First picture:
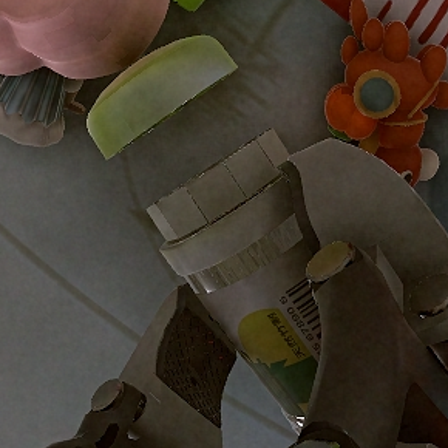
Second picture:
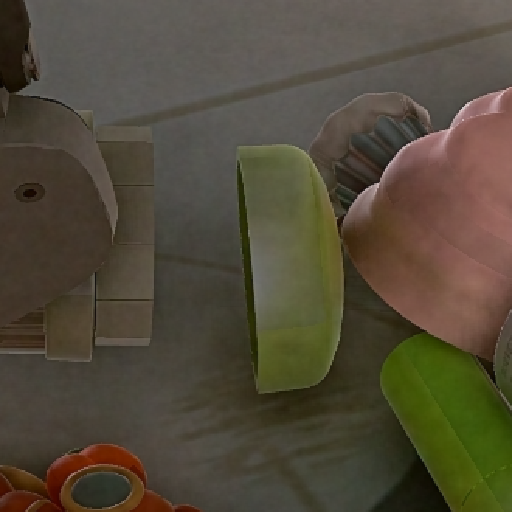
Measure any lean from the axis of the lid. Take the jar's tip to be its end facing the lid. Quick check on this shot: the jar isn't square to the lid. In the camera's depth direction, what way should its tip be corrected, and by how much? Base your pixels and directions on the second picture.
Toward the camera, 3°

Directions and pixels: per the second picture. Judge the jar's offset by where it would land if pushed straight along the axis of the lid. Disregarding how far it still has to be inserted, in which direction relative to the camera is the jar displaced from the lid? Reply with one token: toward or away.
toward

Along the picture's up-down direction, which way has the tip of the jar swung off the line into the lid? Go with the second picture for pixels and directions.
Downward

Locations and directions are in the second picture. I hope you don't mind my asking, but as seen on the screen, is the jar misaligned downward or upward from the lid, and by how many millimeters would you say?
Upward, 7 mm

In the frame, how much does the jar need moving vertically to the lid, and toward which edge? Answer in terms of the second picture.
7 mm, toward the bottom edge
